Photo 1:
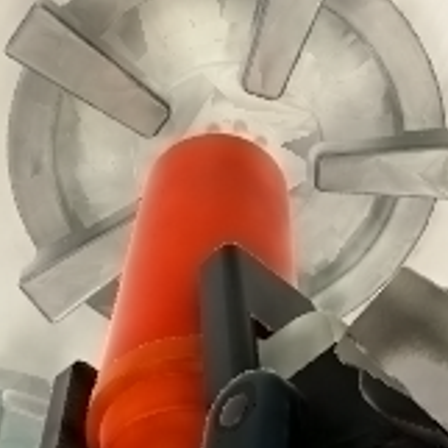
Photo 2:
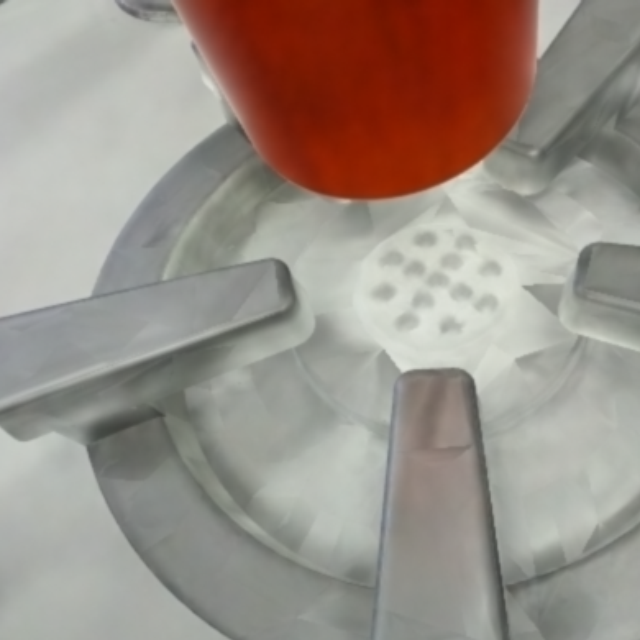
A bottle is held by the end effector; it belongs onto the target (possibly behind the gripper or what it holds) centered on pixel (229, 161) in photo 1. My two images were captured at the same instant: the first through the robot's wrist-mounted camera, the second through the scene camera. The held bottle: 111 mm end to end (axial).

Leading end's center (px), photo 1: (215, 197)
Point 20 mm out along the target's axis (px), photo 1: (232, 185)
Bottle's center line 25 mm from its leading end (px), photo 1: (213, 249)
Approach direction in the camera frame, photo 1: [-0.01, -0.18, 0.98]
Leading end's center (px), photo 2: (387, 84)
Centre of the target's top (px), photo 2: (434, 282)
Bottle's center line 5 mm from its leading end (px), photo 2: (377, 46)
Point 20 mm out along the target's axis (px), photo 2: (427, 200)
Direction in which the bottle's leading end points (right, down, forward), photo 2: [0.14, 0.32, 0.94]
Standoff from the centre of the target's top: 36 mm
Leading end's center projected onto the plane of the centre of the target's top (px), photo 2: (413, 266)
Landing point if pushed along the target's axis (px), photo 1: (212, 153)
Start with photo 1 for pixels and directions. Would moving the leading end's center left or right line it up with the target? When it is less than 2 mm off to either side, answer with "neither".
Right
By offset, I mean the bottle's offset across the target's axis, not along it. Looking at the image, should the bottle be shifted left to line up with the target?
No
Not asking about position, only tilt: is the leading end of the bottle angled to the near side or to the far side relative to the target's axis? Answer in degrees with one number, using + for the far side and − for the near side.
-6
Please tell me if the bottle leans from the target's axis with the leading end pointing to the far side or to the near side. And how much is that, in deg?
6° to the near side
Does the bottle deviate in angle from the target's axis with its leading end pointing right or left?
Right
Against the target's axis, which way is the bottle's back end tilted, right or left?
Left
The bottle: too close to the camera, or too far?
Too close
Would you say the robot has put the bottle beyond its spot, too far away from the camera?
No
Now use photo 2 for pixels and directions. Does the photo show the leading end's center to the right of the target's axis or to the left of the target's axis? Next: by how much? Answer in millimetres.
3 mm left
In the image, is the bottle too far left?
Yes
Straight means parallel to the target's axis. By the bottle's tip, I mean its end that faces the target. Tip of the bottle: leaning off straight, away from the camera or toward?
Away
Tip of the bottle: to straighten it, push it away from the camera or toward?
Toward
